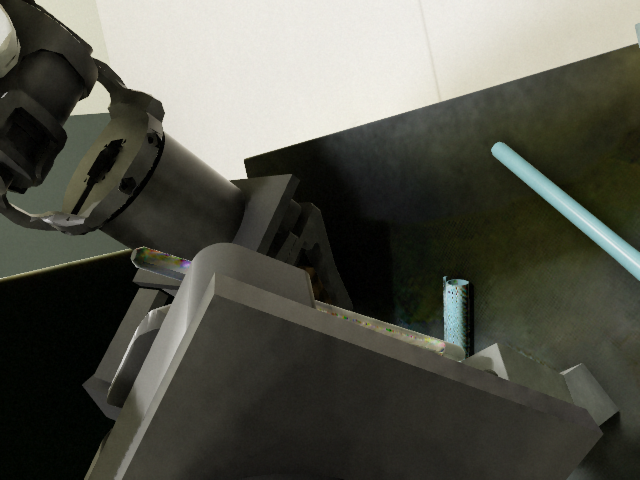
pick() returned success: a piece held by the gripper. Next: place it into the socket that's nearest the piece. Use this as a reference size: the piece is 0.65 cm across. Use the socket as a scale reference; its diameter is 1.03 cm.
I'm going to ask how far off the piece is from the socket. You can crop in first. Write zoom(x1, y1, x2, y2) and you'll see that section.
zoom(390, 320, 540, 470)
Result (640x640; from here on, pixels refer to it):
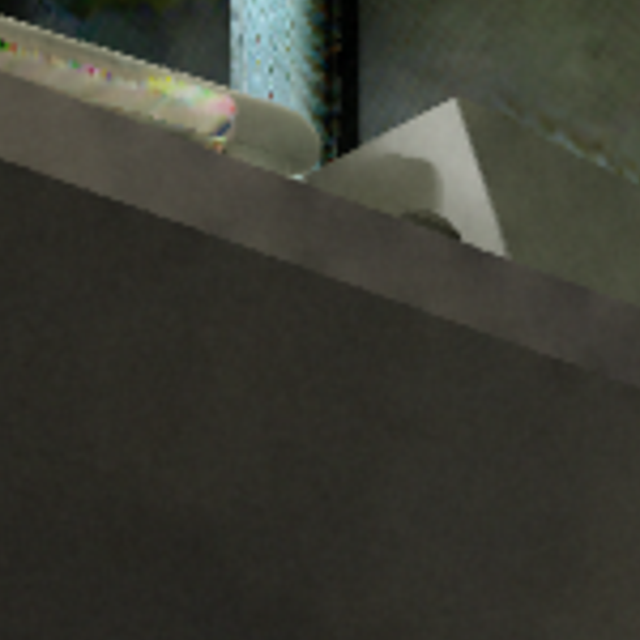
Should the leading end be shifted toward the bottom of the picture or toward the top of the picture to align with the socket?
Down
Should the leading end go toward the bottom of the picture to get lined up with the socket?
Yes
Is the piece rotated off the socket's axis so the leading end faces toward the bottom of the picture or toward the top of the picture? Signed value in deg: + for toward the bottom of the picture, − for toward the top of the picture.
-5
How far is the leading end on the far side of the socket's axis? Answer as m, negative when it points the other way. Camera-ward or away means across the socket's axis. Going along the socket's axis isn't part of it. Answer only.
+0.002
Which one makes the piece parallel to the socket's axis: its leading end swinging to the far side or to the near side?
Far side
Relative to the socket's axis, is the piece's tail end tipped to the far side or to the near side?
Far side
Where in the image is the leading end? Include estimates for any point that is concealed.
(301, 150)
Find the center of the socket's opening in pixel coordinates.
(415, 266)
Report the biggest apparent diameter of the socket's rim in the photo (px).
114
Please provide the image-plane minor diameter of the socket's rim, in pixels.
96
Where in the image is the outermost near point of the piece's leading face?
(324, 160)
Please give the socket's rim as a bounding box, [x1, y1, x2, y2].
[366, 210, 465, 322]
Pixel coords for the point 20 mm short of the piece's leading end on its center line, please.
(147, 103)
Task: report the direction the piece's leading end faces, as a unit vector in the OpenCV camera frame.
[0.77, 0.29, 0.57]
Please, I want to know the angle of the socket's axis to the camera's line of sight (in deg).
35
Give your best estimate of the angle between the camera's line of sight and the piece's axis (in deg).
41
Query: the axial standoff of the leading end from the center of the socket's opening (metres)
0.019
